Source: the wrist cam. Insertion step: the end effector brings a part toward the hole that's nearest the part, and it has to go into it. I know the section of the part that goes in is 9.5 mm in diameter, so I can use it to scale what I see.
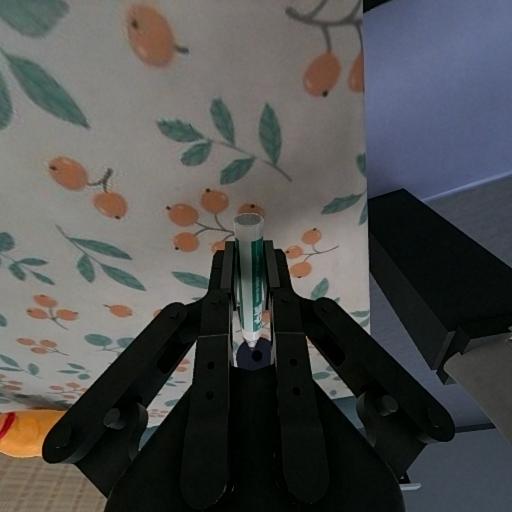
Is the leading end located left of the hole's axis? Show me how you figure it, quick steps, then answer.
Leading end at [252, 349], hole at [257, 355]
Gap along the axis ≈ 12.1 mm
Pushed straight in, it lands at [252, 355]
Its miss has a component of 4.4 px left
Scale that way ≈ 1.08 px/mm
Offset = 4.4 / 1.08 = 4.1 mm
Final answer: yes
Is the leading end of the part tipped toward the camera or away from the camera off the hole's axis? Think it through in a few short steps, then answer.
If it were straight, the part would be seen about 27° from end-on
It's seen about 31° from end-on
Its tail end leans 31 - 27 = 4° away from the camera, so its leading end points toward the camera
Final answer: toward
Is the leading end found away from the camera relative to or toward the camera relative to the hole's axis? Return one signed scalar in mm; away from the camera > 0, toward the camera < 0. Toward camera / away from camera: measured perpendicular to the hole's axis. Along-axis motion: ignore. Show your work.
Leading end at [252, 349], hole at [257, 355]
Gap along the axis ≈ 12.1 mm
Pushed straight in, it lands at [252, 355]
Its miss has a component of 0.4 px away from the camera
Scale that way ≈ 1.07 px/mm
Offset = 0.4 / 1.07 = 0.4 mm
Final answer: 0.4
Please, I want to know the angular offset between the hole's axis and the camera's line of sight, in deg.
25
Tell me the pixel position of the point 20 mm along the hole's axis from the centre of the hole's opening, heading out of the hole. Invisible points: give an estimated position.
[256, 344]
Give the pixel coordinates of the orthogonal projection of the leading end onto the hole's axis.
[256, 349]
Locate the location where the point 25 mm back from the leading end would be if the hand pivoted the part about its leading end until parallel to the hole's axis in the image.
[251, 334]
